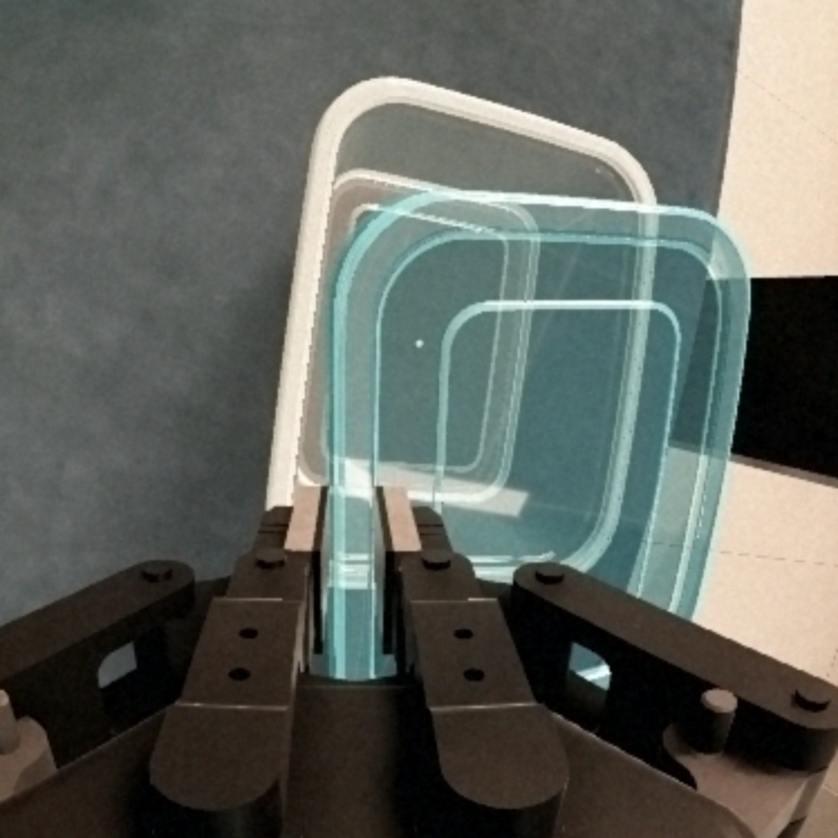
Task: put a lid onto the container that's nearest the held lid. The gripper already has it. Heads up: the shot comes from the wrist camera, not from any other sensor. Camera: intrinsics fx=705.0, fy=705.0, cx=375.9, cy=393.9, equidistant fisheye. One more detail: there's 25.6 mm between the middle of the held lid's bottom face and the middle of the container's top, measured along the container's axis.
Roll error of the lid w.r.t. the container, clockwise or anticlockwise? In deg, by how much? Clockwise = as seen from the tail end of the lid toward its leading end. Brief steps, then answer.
Across its leading end, its midline runs from (517, 700) to (568, 197)
Matched to the container, that would run from (481, 706) to (609, 204)
So it's rolled about 10° anticlockwise
=> 10 degrees anticlockwise
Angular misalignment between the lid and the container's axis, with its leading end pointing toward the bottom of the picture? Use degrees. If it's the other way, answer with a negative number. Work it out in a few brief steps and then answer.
Leading end at (547, 483)
10 mm back along its center line: (566, 497)
If it were straight, that would be at (568, 491)
The difference has a component of 6.4 px toward the bottom of the picture
At about 3.98 px/mm, that's 6.4 / 3.98 = 1.6 mm
Its tail end leans asin(1.6 / 10) = 9° that way, so its leading end points toward the top of the picture
=> -9
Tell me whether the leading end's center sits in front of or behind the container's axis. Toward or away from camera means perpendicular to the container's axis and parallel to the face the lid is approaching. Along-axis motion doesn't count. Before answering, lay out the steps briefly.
Leading end at (547, 483), container at (490, 348)
Gap along the axis ≈ 25.6 mm
Pushed straight on, it lands at (501, 464)
Its miss has a component of 39.0 px away from the viewer
Scale that way ≈ 3.01 px/mm
Offset = 39.0 / 3.01 = 13.0 mm
=> Behind
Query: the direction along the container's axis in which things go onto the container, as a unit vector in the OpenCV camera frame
[-0.32, -0.10, 0.94]
